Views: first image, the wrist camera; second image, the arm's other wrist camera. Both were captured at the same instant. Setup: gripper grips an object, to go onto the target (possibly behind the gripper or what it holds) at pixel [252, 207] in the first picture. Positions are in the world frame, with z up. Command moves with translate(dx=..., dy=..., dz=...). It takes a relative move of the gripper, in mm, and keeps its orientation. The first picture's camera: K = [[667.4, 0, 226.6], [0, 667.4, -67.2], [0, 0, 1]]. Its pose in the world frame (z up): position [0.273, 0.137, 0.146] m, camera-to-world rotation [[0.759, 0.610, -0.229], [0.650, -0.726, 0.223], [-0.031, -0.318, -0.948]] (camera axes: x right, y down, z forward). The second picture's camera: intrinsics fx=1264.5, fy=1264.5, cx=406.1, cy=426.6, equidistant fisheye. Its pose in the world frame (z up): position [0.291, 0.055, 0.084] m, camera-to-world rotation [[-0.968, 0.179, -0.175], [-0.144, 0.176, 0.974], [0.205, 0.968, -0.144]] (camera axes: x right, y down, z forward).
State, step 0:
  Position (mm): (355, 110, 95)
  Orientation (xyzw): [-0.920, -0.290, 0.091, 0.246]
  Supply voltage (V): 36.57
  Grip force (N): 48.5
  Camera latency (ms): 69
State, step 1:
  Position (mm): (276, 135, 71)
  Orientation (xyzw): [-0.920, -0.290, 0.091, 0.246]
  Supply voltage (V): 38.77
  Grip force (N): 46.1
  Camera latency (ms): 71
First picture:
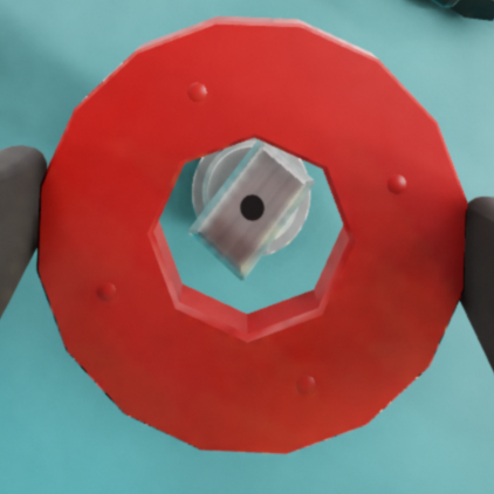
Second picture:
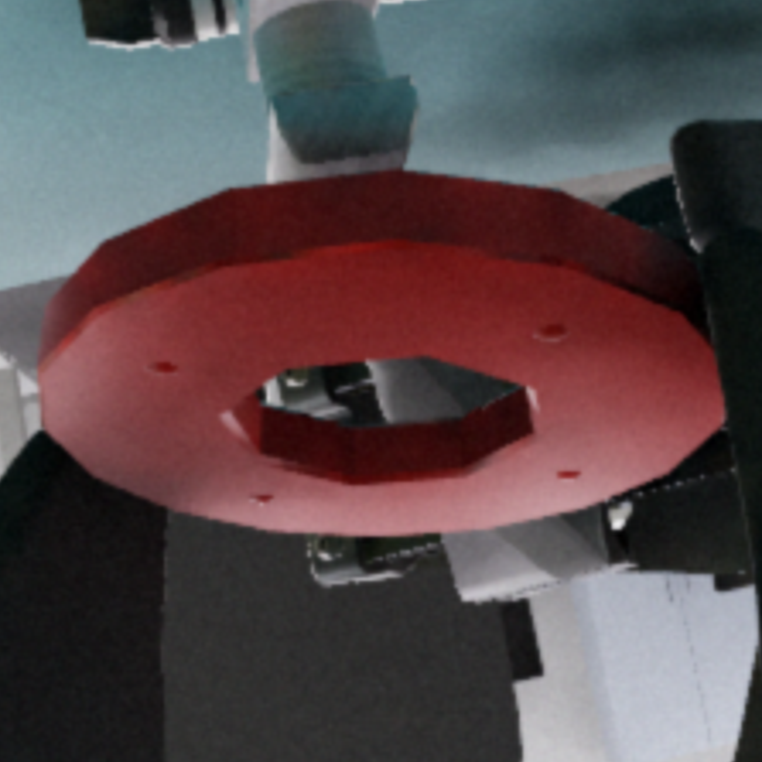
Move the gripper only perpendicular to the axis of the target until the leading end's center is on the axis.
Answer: translate(dx=0, dy=0, dz=0)
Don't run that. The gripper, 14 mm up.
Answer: translate(dx=0, dy=0, dz=14)
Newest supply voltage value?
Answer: 38.77 V
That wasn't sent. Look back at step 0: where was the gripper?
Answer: (355, 110, 95)
